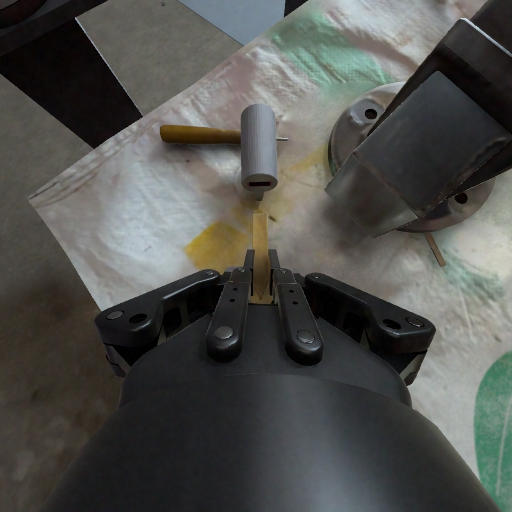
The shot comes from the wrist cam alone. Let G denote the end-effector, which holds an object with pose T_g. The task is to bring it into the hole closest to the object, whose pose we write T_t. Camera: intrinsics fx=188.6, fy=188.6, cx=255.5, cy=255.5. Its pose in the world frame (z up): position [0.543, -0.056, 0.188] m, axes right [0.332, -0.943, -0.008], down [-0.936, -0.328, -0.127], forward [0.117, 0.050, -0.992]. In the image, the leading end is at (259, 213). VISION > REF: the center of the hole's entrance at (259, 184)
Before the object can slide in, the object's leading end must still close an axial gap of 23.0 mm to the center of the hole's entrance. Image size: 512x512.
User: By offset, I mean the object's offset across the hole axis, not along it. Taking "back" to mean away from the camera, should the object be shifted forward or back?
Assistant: forward
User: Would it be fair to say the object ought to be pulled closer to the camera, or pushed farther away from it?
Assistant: pulled
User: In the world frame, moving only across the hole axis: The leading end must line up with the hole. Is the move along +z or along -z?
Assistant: +z
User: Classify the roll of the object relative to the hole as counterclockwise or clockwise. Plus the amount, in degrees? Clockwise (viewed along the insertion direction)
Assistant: Unclear from this view: somewhere between 7.0 degrees clockwise and 21.0 degrees counterclockwise. A closer look or another angle would help.
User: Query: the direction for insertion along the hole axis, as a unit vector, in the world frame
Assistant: [0.94, 0.35, 0.00]
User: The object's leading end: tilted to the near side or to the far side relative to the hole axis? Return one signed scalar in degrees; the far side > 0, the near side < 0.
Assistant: 1.3
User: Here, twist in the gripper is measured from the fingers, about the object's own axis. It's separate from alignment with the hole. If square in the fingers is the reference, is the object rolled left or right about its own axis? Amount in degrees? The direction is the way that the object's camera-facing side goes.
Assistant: Unclear from this view: probably between 23.0 degrees left and 6.0 degrees right. I'd look again from closer, or from another side.
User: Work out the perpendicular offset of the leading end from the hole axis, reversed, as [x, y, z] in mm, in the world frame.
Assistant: [0.1, -0.2, 9.4]
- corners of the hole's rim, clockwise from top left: (248, 182), (270, 181), (269, 185), (249, 186)
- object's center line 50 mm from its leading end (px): (260, 269)
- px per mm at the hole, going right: 1.2
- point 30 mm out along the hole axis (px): (260, 217)
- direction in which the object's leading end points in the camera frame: [-0.01, -0.99, 0.15]
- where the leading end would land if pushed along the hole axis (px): (259, 189)
